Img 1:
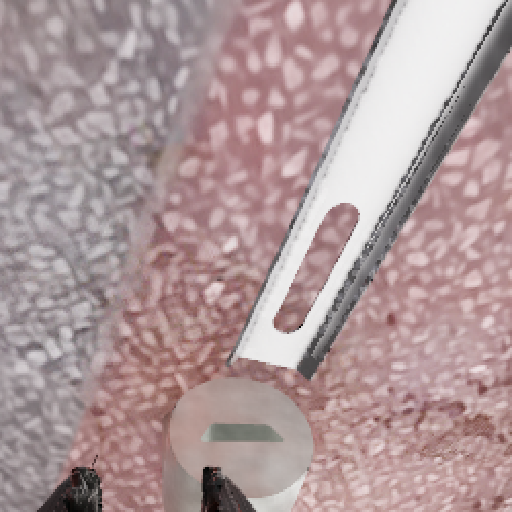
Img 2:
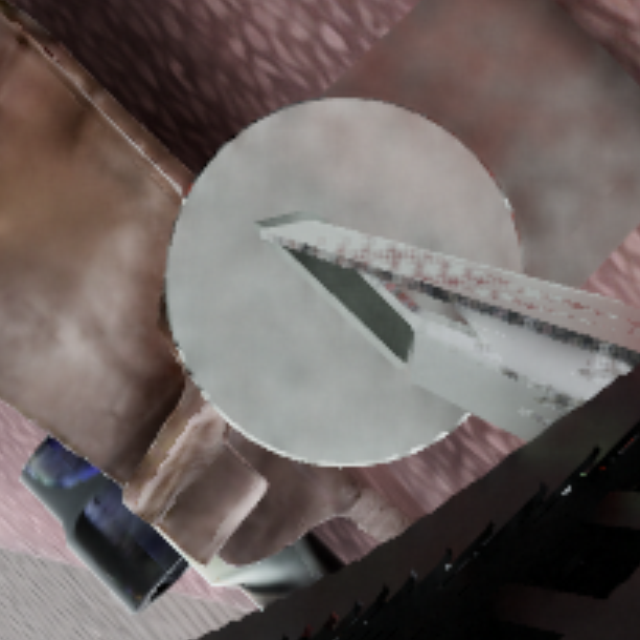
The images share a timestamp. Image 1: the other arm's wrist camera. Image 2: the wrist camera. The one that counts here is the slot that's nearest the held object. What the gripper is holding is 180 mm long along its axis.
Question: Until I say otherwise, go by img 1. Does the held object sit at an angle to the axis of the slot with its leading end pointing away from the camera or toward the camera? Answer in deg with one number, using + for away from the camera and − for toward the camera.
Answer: -9
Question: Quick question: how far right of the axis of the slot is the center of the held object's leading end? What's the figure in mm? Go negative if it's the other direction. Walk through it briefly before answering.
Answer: Leading end at (267, 366), slot at (240, 432)
Gap along the axis ≈ 26.2 mm
Pushed straight in, it lands at (250, 431)
Its miss has a component of 9.0 px right
Scale that way ≈ 3.75 px/mm
Offset = 9.0 / 3.75 = 2.4 mm
Answer: 2.4
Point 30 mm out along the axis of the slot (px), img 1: (259, 356)
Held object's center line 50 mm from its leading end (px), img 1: (371, 169)
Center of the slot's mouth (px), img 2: (344, 278)
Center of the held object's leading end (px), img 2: (353, 290)
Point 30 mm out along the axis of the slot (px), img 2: (329, 273)
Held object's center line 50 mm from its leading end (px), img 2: (466, 333)
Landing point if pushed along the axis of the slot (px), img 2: (364, 292)
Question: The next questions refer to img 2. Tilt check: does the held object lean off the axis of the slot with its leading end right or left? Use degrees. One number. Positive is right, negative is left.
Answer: -13
